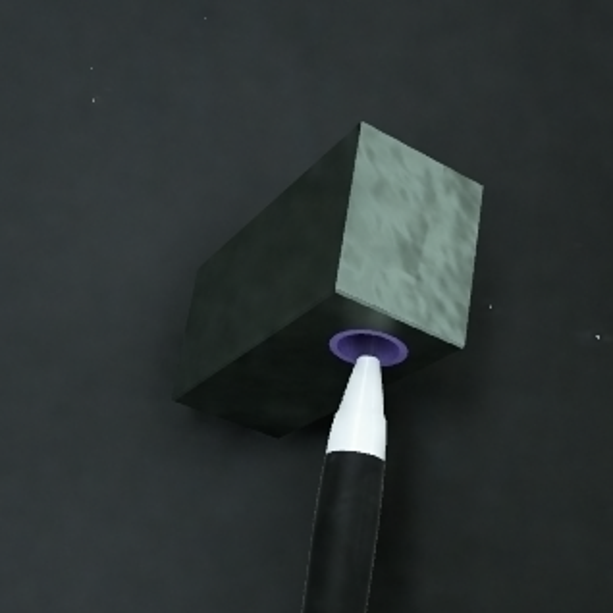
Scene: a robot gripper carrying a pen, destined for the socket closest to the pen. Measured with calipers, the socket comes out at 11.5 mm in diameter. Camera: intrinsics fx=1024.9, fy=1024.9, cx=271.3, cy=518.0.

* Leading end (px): (368, 359)
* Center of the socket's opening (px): (368, 348)
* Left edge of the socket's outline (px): (336, 344)
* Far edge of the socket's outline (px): (366, 362)
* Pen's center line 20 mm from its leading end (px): (353, 466)
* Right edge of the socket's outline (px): (399, 353)
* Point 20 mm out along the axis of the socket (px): (353, 450)
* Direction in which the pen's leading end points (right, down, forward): [0.15, -0.97, 0.19]
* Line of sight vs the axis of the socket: 63.5 deg
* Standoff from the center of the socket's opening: 3.2 mm
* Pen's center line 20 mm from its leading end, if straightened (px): (353, 463)
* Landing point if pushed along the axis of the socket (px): (371, 343)
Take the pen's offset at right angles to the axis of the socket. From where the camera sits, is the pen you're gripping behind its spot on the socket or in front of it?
In front
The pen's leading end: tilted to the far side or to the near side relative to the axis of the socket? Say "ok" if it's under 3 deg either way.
Near side
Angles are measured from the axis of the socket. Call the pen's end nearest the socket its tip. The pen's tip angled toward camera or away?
toward
